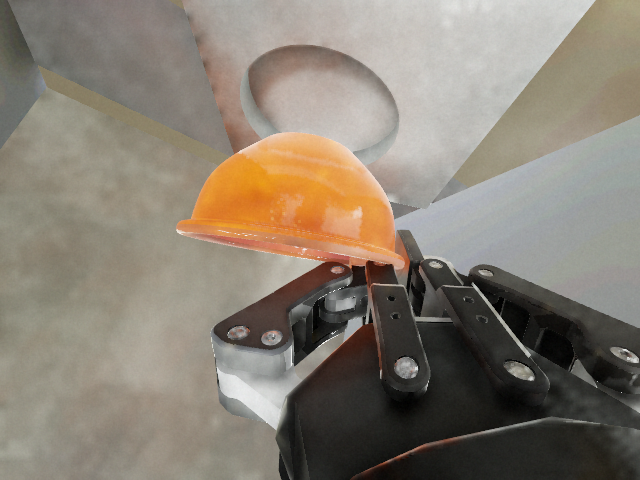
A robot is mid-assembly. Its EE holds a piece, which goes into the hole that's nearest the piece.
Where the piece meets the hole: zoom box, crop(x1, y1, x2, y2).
crop(200, 0, 510, 310)
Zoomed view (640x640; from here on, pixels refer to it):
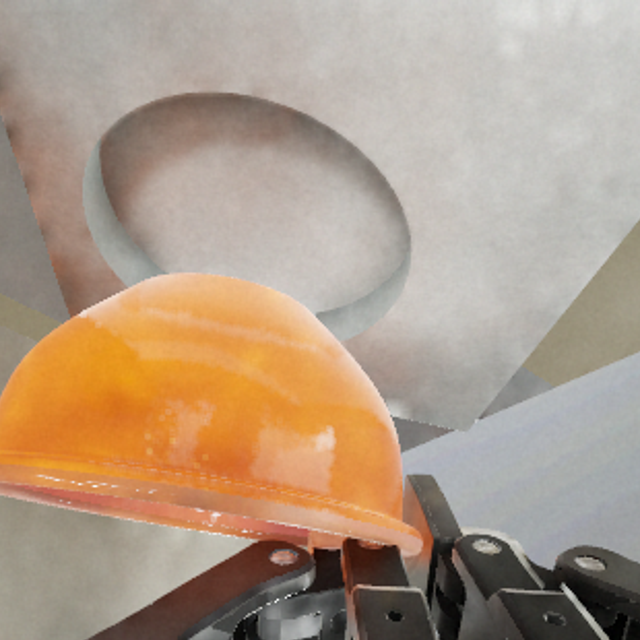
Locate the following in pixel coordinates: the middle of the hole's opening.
(243, 250)
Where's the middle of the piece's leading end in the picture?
(225, 315)
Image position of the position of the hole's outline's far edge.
(217, 340)
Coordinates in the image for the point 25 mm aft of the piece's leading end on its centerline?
(209, 411)
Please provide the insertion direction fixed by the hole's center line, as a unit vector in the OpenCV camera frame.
[0.22, -0.91, 0.36]
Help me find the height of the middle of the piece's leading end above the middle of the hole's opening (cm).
1.2
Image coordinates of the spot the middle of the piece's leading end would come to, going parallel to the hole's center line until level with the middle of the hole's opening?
(236, 279)
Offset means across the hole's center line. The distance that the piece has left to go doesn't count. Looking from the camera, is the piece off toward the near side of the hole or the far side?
Far side
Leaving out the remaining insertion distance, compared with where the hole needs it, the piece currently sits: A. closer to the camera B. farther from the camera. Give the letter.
B
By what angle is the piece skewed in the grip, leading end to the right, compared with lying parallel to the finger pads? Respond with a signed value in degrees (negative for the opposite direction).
+7.0
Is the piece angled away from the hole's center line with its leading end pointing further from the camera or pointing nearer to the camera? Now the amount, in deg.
14.7° nearer
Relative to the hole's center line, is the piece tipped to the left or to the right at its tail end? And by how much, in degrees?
6.5° right
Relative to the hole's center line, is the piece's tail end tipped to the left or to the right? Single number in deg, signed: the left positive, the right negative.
-6.5
